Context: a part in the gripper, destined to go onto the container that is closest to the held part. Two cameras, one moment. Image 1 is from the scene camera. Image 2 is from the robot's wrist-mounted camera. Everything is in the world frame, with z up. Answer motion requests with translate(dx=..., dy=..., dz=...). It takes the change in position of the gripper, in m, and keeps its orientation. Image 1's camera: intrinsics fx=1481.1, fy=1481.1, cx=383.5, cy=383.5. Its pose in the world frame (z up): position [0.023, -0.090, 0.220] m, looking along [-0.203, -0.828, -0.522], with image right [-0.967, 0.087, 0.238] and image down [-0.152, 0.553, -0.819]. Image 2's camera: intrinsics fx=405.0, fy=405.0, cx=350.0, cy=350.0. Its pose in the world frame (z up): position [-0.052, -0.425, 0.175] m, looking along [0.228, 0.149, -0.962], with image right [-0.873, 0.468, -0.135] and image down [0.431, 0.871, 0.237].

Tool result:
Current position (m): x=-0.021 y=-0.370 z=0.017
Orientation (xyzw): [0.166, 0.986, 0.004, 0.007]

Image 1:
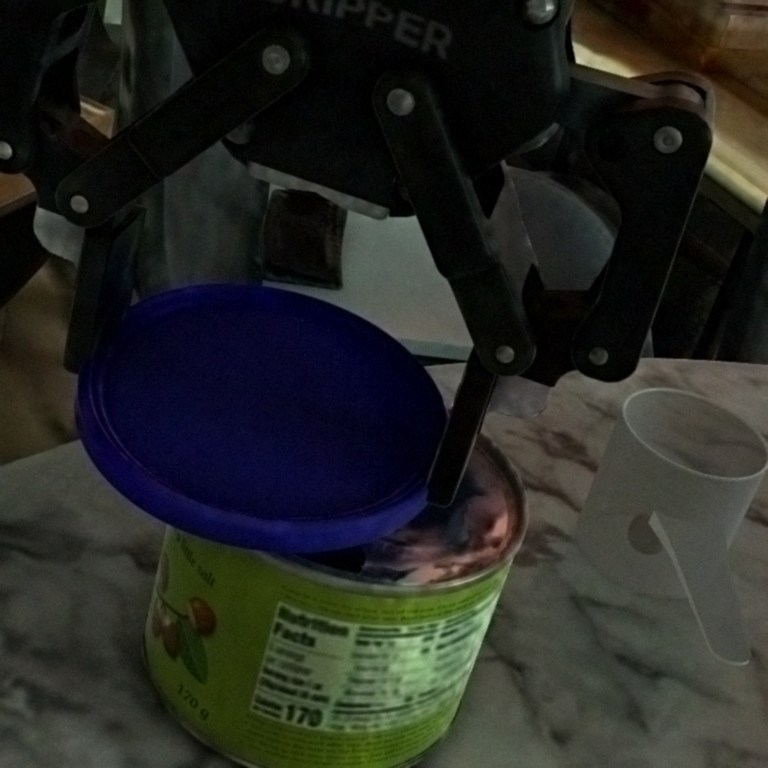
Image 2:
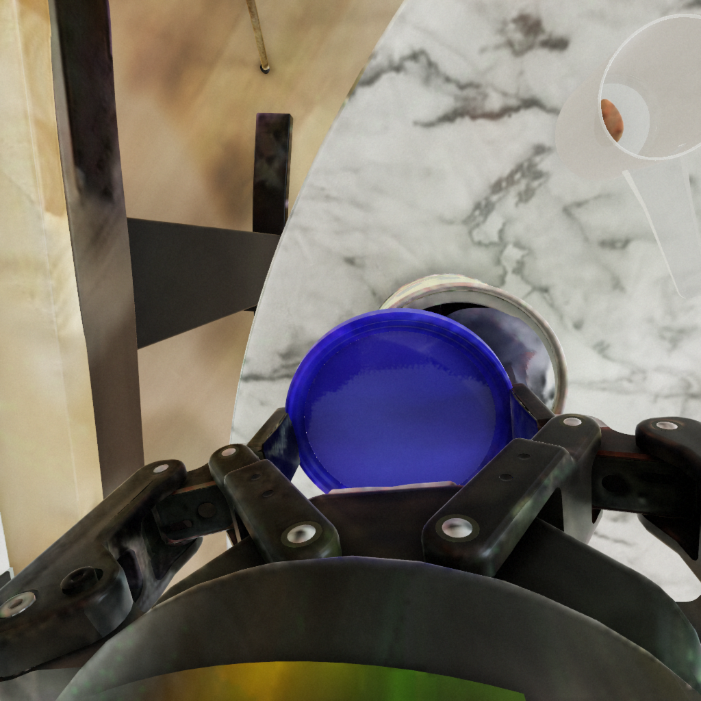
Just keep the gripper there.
translate(dx=0.000, dy=0.000, dz=0.000)
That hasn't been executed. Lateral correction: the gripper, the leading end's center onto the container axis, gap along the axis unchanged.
translate(dx=-0.024, dy=0.002, dz=0.000)
